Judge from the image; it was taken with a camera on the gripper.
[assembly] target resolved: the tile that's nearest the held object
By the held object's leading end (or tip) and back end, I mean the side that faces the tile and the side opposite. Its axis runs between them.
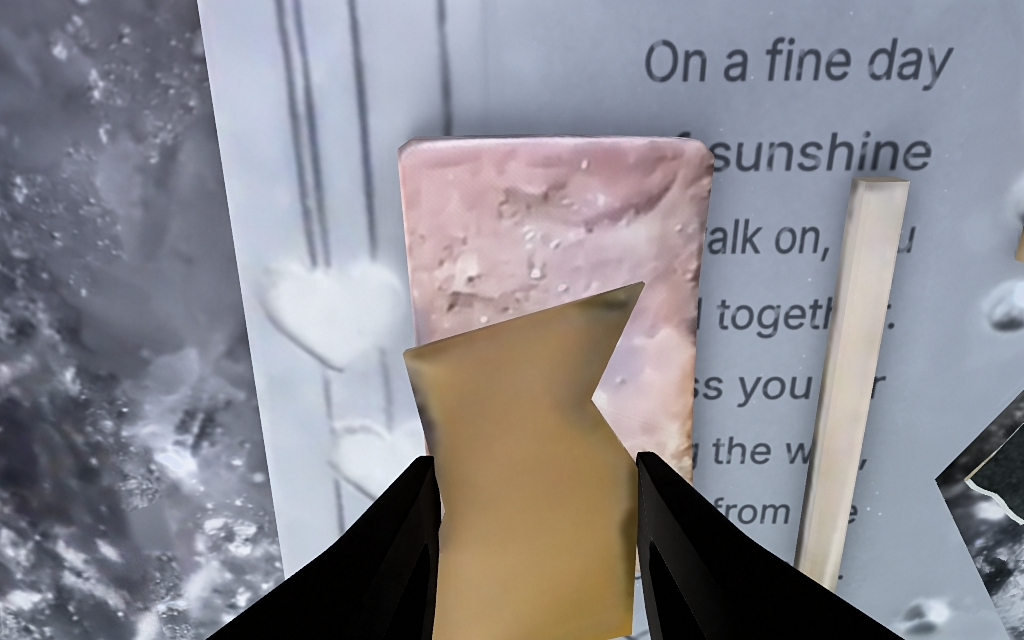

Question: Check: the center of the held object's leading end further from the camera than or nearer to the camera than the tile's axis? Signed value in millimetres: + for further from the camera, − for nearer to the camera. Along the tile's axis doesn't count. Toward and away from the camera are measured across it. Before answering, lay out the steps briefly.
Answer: Leading end at (516, 480), tile at (561, 384)
Gap along the axis ≈ 39.3 mm
Pushed straight on, it lands at (517, 383)
Its miss has a component of 3.6 px nearer to the camera
Scale that way ≈ 3.88 px/mm
Offset = 3.6 / 3.88 = 0.9 mm
=> -0.9
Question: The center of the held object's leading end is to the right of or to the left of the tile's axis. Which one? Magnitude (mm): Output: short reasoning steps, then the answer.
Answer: Leading end at (516, 480), tile at (561, 384)
Gap along the axis ≈ 39.3 mm
Pushed straight on, it lands at (517, 383)
Its miss has a component of 44.4 px to the left
Scale that way ≈ 4.28 px/mm
Offset = 44.4 / 4.28 = 10.4 mm
=> Left, 10.4 mm
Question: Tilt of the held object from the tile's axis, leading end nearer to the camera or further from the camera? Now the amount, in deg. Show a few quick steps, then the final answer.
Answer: Leading end at (516, 480)
10 mm back along its center line: (515, 506)
If it were straight, that would be at (516, 515)
The difference has a component of 8.1 px nearer to the camera
At about 5.19 px/mm, that's 8.1 / 5.19 = 1.6 mm
Its back end leans asin(1.6 / 10) = 9° that way, so its leading end points further from the camera
=> Further, 9 degrees
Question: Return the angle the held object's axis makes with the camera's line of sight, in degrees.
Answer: 25 degrees
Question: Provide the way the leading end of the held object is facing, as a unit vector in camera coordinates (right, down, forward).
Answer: [0.02, -0.19, 0.98]
